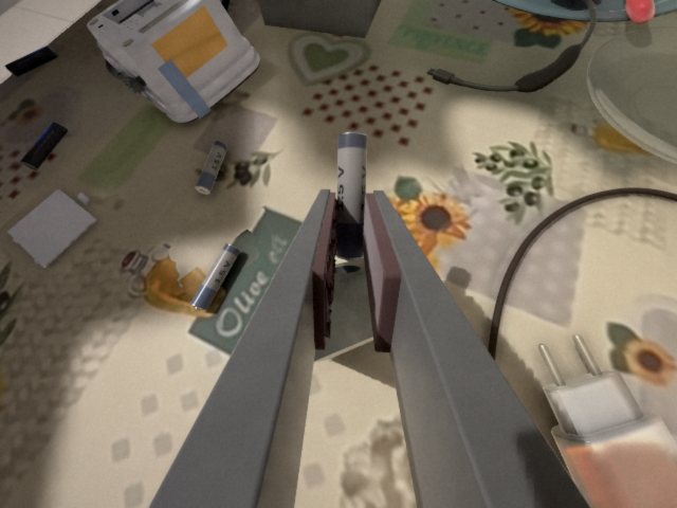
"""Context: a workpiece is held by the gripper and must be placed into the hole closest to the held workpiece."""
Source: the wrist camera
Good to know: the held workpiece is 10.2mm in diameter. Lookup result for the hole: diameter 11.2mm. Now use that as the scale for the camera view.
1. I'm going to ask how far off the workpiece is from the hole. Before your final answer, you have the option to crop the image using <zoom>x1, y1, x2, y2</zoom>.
<zoom>270, 190, 400, 320</zoom>
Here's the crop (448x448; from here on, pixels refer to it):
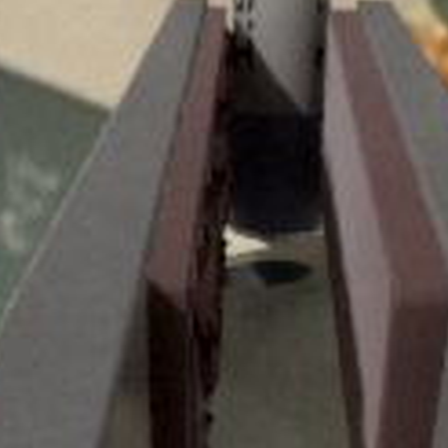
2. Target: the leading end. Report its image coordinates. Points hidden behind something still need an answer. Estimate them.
(276, 242)
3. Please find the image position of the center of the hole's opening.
(260, 273)
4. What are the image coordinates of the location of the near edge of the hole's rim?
(260, 287)
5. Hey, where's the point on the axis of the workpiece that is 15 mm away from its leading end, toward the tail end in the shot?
(279, 102)
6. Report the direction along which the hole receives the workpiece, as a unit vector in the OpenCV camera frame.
[0.08, 0.98, 0.20]
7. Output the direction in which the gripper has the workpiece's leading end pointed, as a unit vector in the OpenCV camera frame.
[-0.01, 0.98, 0.19]
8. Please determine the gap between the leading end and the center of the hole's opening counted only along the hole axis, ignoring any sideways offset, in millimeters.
3.4
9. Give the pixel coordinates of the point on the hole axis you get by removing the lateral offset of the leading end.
(257, 243)
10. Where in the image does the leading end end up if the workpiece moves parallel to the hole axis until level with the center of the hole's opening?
(278, 272)
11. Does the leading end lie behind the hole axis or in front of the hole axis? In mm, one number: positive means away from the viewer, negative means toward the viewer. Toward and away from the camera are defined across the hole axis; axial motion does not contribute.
-0.2
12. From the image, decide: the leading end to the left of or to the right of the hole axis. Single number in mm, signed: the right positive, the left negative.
2.0
